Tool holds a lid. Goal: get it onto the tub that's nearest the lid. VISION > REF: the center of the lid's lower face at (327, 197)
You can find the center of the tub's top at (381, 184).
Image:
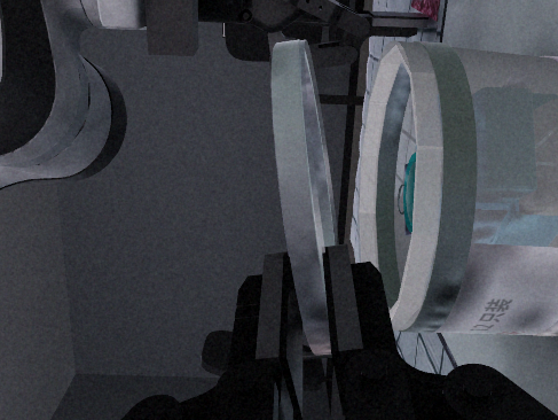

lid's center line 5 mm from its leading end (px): (312, 199)
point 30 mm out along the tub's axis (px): (296, 181)
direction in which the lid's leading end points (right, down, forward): [0.98, -0.12, -0.13]
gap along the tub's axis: 20 mm
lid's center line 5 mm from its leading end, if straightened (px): (312, 196)
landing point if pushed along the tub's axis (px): (386, 199)
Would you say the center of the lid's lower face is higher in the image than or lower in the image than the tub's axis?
lower
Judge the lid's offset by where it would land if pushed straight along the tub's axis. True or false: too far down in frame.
True
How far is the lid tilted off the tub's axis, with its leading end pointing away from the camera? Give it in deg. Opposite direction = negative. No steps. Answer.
-9
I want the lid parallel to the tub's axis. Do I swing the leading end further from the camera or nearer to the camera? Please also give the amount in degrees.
further, 9 degrees
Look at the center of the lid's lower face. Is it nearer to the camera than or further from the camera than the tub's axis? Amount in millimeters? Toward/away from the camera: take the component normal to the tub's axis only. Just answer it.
nearer, 10 mm
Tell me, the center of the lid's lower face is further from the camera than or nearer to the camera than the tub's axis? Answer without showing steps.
nearer
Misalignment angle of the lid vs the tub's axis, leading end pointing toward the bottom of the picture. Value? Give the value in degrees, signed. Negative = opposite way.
-9
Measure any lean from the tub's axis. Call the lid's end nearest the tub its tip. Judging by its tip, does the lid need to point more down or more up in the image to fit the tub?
down
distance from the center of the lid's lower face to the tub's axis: 11 mm
